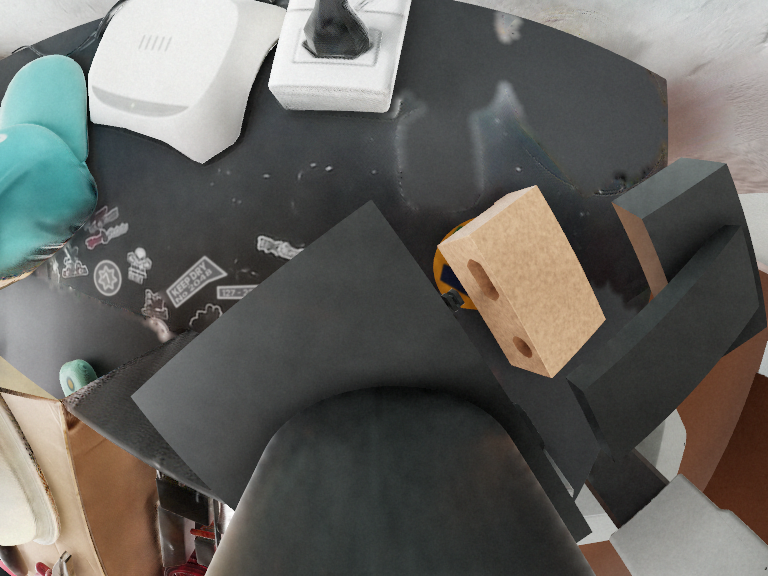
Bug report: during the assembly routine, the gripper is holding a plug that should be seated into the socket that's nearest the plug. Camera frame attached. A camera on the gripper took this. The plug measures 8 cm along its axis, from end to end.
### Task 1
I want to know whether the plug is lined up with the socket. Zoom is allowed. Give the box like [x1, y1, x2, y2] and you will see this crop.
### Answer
[430, 230, 530, 330]
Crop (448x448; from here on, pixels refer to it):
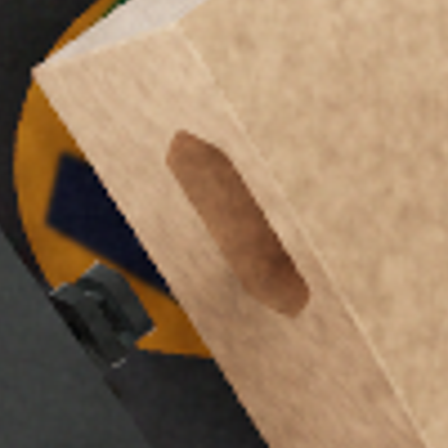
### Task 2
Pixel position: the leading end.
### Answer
x=121, y=299
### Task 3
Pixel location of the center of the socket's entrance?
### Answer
x=237, y=226
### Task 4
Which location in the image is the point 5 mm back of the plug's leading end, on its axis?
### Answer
x=88, y=325
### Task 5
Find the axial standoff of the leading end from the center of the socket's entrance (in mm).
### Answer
15.8 mm
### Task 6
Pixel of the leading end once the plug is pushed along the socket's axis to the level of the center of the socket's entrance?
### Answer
x=222, y=218
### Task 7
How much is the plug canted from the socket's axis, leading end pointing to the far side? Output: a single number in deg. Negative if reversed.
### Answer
0.2
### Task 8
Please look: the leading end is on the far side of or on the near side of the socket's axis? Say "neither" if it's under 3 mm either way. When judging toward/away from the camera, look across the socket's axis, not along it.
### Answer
neither
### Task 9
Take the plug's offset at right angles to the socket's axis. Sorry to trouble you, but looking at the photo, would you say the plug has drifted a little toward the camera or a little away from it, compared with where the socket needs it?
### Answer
away
